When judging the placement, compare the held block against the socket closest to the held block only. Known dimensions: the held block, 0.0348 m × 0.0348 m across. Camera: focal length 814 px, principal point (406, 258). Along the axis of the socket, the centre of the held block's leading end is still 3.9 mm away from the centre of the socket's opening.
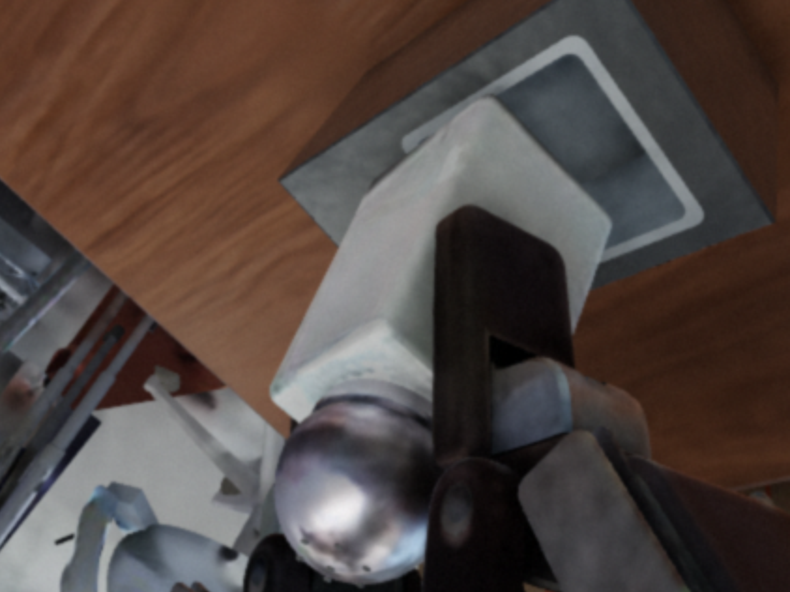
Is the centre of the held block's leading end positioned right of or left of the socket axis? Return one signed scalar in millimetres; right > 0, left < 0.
-9
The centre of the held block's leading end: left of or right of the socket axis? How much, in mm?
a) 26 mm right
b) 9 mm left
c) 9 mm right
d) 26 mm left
b
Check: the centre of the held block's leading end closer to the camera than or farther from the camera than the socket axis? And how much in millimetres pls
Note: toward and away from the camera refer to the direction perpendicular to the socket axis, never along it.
Farther, 7 mm
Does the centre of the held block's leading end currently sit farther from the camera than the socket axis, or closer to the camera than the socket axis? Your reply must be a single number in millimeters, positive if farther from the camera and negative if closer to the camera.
7
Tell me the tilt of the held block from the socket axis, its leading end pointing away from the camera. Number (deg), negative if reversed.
-1
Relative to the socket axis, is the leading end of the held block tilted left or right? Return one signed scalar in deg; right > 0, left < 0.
-1
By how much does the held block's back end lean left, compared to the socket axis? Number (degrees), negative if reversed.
-1
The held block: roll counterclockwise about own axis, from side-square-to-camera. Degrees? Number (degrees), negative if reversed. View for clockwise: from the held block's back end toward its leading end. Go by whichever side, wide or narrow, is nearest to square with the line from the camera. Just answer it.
-28
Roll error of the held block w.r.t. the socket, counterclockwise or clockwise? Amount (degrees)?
Counterclockwise, 6°
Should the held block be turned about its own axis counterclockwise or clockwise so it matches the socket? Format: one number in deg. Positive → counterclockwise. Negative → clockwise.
-6
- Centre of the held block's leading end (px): (489, 198)
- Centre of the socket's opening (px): (546, 179)
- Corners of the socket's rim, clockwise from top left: (412, 145), (574, 48), (690, 215), (524, 282)
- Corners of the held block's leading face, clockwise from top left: (370, 179), (492, 85), (618, 219), (486, 291)
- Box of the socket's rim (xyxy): [412, 48, 690, 282]
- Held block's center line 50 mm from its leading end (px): (406, 392)
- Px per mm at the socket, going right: 5.3
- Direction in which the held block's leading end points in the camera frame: [0.32, -0.63, 0.71]
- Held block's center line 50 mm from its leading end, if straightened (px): (401, 386)
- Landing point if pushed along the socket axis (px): (494, 187)
